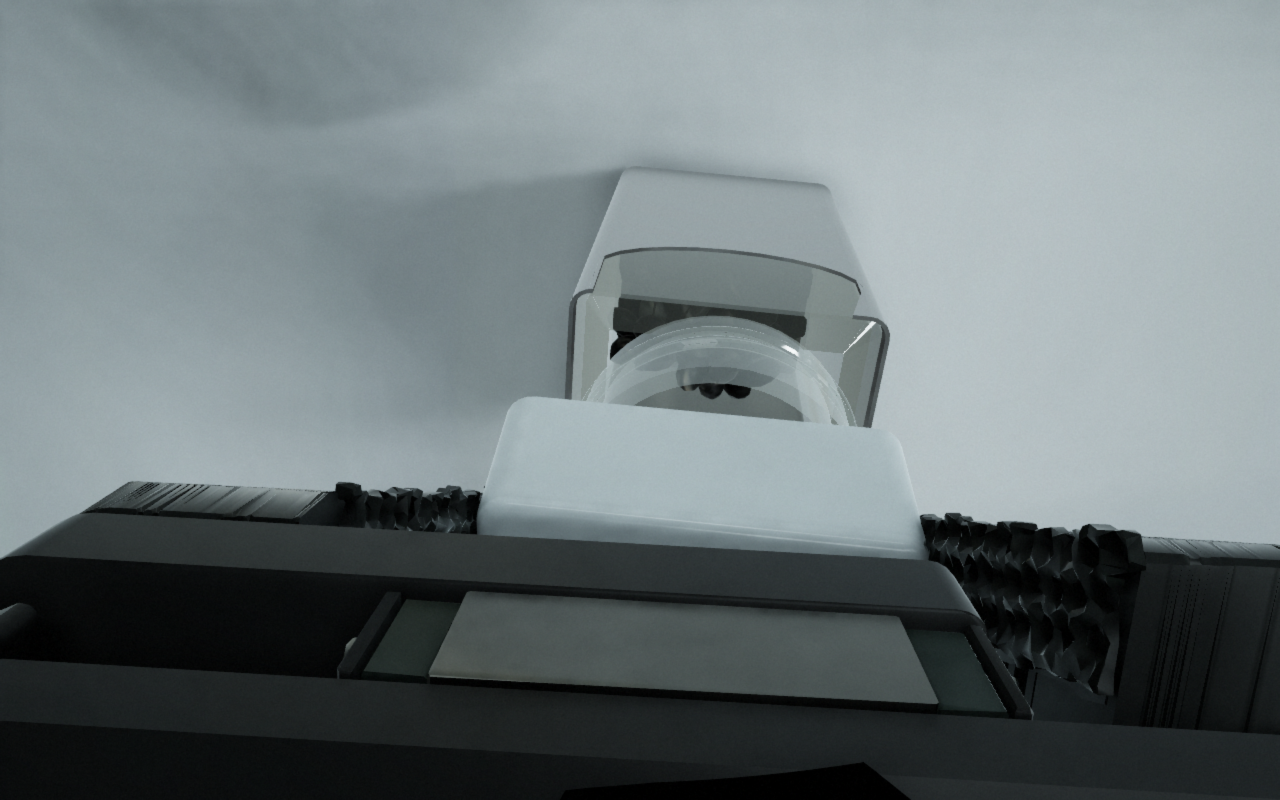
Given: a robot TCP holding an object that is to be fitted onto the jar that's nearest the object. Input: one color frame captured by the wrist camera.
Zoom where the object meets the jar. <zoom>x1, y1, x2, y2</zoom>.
<zoom>440, 230, 990, 780</zoom>
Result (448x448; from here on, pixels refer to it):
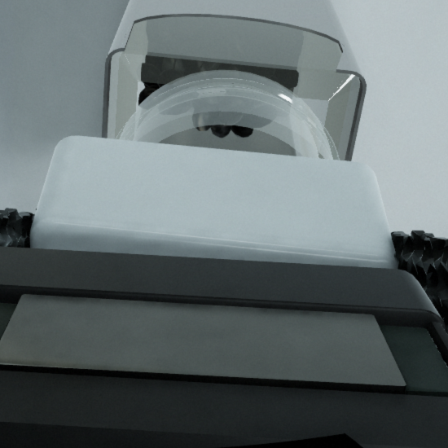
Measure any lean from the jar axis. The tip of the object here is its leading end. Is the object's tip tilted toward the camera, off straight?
Yes.
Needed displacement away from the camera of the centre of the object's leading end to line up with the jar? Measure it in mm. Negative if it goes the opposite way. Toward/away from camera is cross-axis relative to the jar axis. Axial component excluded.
-3.1
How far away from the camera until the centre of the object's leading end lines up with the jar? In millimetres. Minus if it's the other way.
-3.1
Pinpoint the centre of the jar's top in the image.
[221, 221]
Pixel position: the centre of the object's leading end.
[201, 265]
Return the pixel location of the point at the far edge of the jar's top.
[217, 318]
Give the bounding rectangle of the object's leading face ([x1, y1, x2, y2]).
[54, 132, 381, 372]
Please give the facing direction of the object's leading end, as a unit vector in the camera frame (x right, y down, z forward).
[0.06, -0.58, 0.81]
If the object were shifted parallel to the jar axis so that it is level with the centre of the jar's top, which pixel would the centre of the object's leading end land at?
[202, 232]
